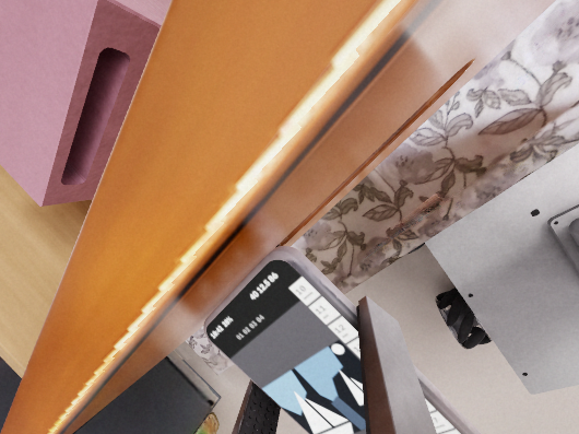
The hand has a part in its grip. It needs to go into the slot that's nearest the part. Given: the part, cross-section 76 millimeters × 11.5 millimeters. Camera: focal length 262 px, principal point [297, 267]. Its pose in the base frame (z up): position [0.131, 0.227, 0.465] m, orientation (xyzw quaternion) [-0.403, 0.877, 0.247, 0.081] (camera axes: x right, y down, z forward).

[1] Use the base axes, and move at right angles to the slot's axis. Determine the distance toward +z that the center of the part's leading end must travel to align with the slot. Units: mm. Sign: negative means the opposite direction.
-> -2.0
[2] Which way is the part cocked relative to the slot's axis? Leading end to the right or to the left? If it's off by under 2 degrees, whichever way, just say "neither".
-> Left
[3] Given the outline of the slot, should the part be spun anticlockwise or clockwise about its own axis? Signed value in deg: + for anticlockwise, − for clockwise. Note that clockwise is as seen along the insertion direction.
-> 0.6
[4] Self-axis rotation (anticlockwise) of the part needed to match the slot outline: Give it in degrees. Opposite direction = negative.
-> 0.6
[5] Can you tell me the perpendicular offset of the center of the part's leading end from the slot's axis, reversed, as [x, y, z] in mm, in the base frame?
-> [0.0, 1.4, -2.0]
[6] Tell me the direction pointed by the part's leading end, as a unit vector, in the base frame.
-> [1.00, 0.05, 0.04]
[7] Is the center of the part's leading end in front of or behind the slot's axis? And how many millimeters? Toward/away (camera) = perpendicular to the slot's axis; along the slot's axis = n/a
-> In front, 2.4 mm
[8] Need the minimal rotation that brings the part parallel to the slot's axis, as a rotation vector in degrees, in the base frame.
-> [0, 2, -3]
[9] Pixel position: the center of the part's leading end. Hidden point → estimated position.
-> [235, 287]
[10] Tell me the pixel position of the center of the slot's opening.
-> [91, 127]
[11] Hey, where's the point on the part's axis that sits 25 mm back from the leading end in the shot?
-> [271, 321]
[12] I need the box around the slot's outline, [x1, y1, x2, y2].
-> [59, 44, 132, 185]
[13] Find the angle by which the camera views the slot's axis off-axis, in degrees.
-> 51.4 degrees
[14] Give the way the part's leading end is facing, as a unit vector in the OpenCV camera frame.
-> [-0.71, -0.70, -0.07]
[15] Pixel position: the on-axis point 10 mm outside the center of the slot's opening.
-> [106, 143]
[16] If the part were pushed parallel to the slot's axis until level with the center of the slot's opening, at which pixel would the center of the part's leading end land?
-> [88, 124]
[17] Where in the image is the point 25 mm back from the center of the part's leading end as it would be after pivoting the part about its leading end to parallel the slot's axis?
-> [269, 324]
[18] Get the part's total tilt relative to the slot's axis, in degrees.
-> 3.7 degrees
